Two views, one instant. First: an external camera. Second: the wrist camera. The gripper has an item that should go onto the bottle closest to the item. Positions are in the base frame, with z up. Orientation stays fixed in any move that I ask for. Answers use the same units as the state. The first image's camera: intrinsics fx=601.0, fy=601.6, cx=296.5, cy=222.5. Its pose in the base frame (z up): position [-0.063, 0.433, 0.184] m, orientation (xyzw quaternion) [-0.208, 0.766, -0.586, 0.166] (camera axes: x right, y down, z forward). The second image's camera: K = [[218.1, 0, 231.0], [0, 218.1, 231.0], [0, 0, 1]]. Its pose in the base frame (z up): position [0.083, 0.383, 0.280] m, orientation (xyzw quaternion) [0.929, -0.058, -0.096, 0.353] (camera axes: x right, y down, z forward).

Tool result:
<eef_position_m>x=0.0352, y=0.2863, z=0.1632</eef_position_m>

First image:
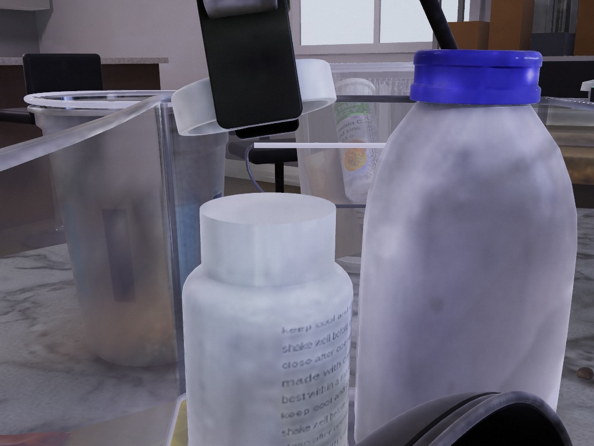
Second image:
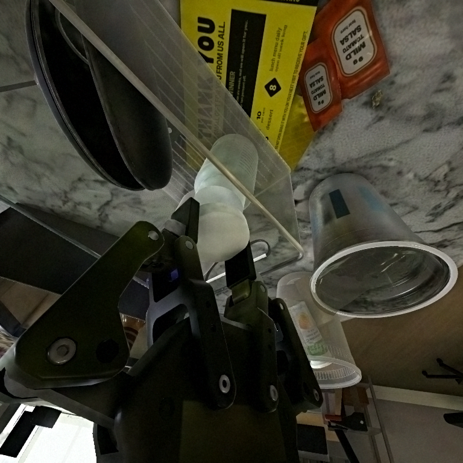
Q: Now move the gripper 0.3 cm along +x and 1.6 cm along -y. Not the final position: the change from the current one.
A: x=0.0030, y=-0.0160, z=0.0000
